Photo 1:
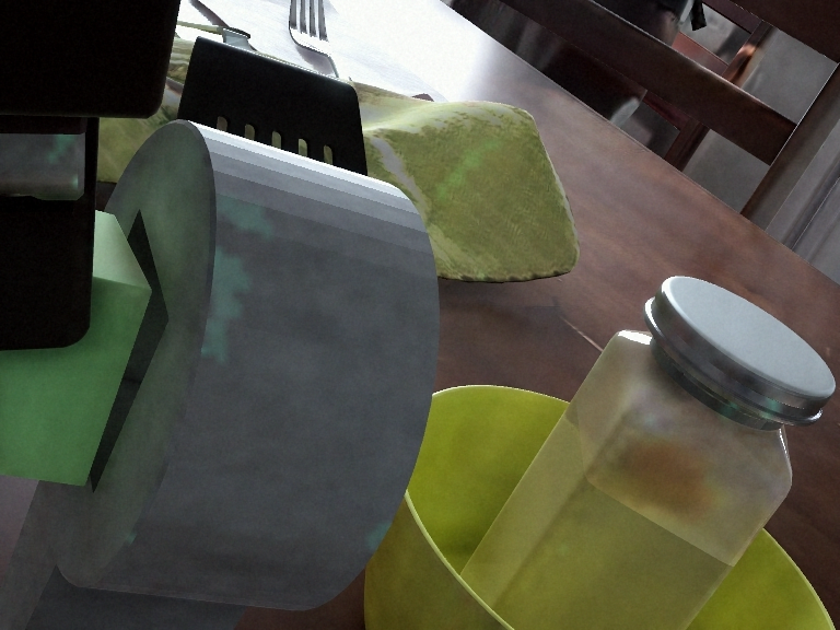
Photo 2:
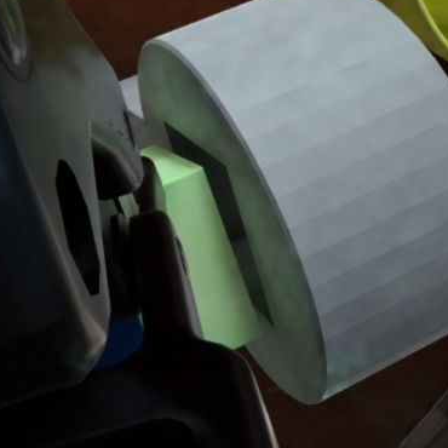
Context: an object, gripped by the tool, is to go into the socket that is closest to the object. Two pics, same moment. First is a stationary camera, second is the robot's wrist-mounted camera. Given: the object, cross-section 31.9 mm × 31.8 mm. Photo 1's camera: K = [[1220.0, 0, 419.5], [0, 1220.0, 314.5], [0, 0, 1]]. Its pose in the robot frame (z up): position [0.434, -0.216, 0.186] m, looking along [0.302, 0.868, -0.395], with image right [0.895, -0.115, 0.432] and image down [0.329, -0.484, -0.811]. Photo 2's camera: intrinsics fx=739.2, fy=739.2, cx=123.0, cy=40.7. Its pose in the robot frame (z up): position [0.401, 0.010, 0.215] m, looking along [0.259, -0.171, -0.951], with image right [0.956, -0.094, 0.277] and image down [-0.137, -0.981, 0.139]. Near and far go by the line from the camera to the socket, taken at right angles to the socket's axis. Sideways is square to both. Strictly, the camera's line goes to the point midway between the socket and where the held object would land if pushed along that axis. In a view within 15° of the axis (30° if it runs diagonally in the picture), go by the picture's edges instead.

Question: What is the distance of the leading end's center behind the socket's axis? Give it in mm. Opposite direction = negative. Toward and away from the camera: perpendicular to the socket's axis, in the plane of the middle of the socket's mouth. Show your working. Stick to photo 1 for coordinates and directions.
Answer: Photo 1: leading end at (100, 344), socket at (117, 346)
Photo 2: leading end at (203, 230), socket at (214, 215)
Let g be the gap along the axis, d the offset away from photo 1's camera, and s the offset downward in photo 1
s ≈ 0.2 mm
In photo 1 it looks 2.5 mm out along the axis: 0.96 g + 0.27 d = 2.5
In photo 2 it looks 1.8 mm across the axis (down is positive): -1.0 d + 0.06 s = 1.8
Solving: g = 3.1 mm, d = -1.8 mm
So: -1.8
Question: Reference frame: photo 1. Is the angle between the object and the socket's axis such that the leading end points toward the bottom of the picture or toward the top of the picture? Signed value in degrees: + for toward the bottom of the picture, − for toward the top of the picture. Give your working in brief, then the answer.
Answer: Leading end at (100, 344)
10 mm back along its center line: (34, 330)
If it were straight, that would be at (34, 330)
The difference has a component of 0.5 px toward the bottom of the picture
At about 6.77 px/mm, that's 0.5 / 6.77 = 0.1 mm
Its back end leans asin(0.1 / 10) = 1° that way, so its leading end points toward the top of the picture
So: -1
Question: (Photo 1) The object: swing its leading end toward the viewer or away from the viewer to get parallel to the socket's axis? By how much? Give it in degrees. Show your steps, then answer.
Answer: Leading end at (100, 344)
10 mm back along its center line: (34, 330)
If it were straight, that would be at (34, 330)
The difference has a component of 0.0 px away from the viewer
At about 1.47 px/mm, that's 0.0 / 1.47 = 0.0 mm
Its back end leans asin(0.0 / 10) = 0° that way
So: 0 degrees
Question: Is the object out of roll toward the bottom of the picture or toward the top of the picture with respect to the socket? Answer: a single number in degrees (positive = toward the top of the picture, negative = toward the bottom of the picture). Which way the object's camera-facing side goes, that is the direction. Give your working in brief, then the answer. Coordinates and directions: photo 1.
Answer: Across its leading end, its midline runs from (69, 434) to (132, 249)
Matched to the socket, that would run from (67, 425) to (135, 257)
So it's rolled about 10° toward the top of the picture
So: +10
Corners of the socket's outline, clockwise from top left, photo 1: (139, 207), (169, 319), (93, 495), (74, 369)
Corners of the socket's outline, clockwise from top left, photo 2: (162, 119), (225, 166), (274, 328), (205, 253)
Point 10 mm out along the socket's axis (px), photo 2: (167, 236)
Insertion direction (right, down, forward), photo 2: [0.91, -0.35, 0.22]
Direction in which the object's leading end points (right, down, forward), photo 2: [0.91, -0.35, 0.21]
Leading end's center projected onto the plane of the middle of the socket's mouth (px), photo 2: (217, 224)
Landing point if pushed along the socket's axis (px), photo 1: (119, 348)
